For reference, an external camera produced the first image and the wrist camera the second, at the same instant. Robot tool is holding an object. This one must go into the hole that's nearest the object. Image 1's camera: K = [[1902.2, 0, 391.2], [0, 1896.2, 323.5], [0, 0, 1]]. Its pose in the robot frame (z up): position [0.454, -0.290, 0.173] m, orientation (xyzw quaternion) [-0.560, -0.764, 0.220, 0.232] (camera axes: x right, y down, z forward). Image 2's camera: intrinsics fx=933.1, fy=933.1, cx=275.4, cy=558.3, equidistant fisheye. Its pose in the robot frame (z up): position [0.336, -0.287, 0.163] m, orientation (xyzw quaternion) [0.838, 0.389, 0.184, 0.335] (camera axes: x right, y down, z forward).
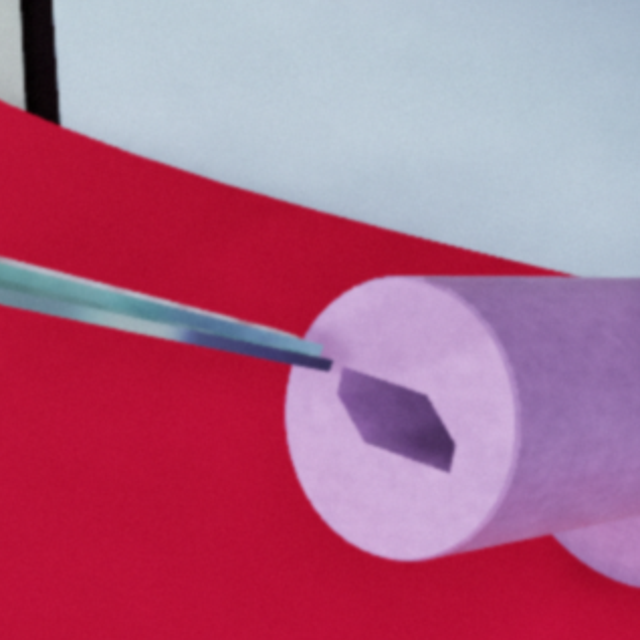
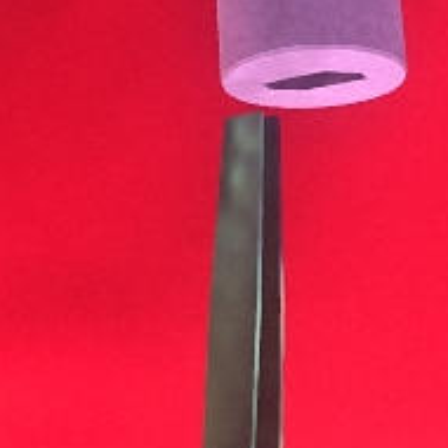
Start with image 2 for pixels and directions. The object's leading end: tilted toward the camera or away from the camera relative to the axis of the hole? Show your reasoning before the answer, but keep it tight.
If it were straight, the object would be seen about 73° from end-on
It's seen about 64° from end-on
Its back end leans 73 - 64 = 9° toward the camera, so its leading end points away from the camera
=> Away

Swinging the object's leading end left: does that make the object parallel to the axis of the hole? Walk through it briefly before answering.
Leading end at (252, 115)
30 mm back along its center line: (244, 348)
If it were straight, that would be at (266, 352)
The difference has a component of 19.3 px left
At about 8.43 px/mm, that's 19.3 / 8.43 = 2.3 mm
Its back end leans asin(2.3 / 30) = 4° that way, so its leading end points right
=> Yes

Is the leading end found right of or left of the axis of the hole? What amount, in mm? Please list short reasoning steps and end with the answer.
Leading end at (252, 115), hole at (314, 81)
Gap along the axis ≈ 4.4 mm
Pushed straight in, it lands at (250, 83)
Its miss has a component of 64.1 px left
Scale that way ≈ 8.08 px/mm
Offset = 64.1 / 8.08 = 7.9 mm
=> 7.9 mm left

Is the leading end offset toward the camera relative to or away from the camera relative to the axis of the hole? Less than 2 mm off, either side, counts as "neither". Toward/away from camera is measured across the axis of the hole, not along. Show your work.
Image 2: leading end at (252, 115), hole at (314, 81)
Image 1: leading end at (304, 350), hole at (395, 418)
Let g be the gap along the axis, d the offset away from image 2's camera, and s the offset to the right in image 2
s ≈ -7.9 mm
In image 2 it looks 3.9 mm out along the axis: 0.94 g + 0.33 d + 0.01 s = 3.9
In image 1 it looks -6.1 mm across the axis (down is positive): 0.69 d + 0.72 s = -6.1
Solving: g = 4.4 mm, d = -0.6 mm
=> neither

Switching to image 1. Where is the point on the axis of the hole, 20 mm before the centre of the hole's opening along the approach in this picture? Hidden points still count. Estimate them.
(233, 434)

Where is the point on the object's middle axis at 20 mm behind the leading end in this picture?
(142, 312)

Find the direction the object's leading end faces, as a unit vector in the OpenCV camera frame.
[0.54, 0.15, 0.83]

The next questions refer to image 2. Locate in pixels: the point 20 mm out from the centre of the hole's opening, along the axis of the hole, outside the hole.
(324, 233)

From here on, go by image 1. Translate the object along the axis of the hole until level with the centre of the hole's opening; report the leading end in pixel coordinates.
(338, 349)

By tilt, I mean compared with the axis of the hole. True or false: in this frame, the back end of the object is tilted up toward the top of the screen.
True

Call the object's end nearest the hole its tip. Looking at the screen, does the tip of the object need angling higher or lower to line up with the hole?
Higher

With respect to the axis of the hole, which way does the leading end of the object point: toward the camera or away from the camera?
Away

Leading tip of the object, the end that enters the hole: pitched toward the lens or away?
Away
